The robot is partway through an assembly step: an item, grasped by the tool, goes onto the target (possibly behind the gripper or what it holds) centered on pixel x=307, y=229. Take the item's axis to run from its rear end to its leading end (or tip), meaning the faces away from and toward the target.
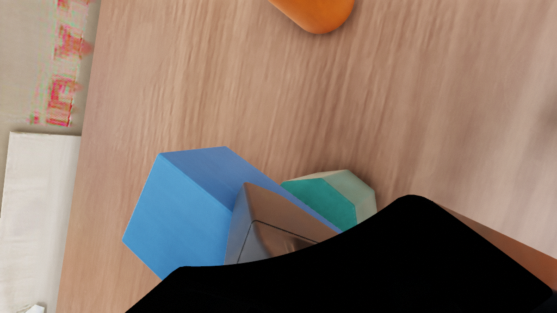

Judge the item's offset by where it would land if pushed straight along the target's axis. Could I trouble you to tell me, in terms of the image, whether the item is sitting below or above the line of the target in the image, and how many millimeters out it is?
Above, 2.1 mm

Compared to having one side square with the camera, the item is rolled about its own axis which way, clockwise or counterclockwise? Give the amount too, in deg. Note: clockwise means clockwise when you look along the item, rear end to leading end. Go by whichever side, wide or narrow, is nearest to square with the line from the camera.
Counterclockwise, 24°

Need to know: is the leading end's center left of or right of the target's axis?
Left

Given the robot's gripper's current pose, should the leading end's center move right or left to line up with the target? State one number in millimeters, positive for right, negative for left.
+1.7

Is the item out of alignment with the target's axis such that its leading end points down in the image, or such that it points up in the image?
Up

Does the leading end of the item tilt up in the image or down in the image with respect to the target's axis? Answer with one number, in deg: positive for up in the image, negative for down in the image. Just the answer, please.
+3

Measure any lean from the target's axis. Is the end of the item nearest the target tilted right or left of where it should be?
right

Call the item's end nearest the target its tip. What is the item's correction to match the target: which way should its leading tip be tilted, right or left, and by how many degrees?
Left, 3 degrees

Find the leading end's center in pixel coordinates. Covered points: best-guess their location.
(278, 237)

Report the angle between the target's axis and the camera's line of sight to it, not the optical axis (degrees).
23°

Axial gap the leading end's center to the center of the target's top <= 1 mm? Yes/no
No

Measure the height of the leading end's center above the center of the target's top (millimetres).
21.1 mm

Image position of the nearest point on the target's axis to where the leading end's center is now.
(283, 245)

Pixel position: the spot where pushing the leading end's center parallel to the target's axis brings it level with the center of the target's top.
(302, 223)

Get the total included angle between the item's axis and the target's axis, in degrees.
4°
